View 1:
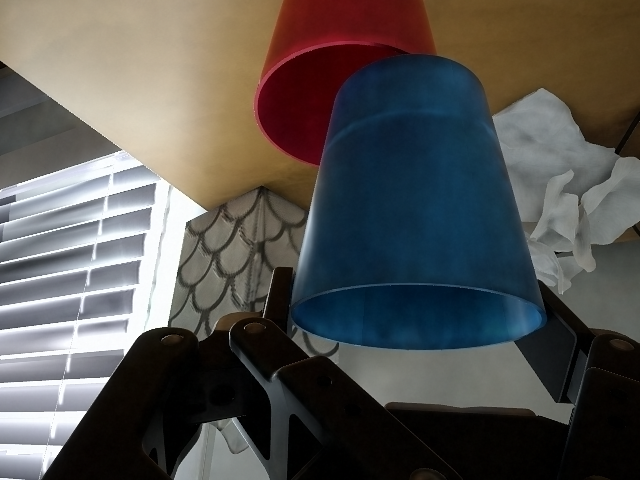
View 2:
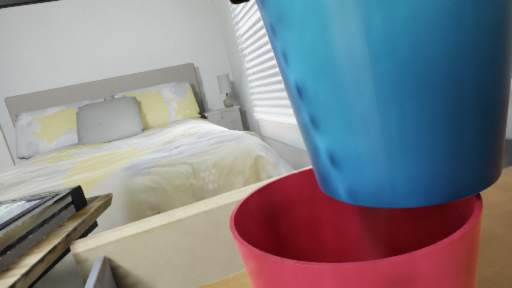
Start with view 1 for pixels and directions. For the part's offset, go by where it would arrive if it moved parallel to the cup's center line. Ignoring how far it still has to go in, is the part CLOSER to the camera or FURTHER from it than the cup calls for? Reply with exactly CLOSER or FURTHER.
CLOSER
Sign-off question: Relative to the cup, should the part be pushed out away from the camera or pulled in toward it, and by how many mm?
Out away from the camera, 6 mm
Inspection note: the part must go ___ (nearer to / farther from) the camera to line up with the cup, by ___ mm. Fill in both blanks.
Farther from, 6 mm
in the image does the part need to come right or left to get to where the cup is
left
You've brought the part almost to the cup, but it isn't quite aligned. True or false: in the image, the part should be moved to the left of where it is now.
True
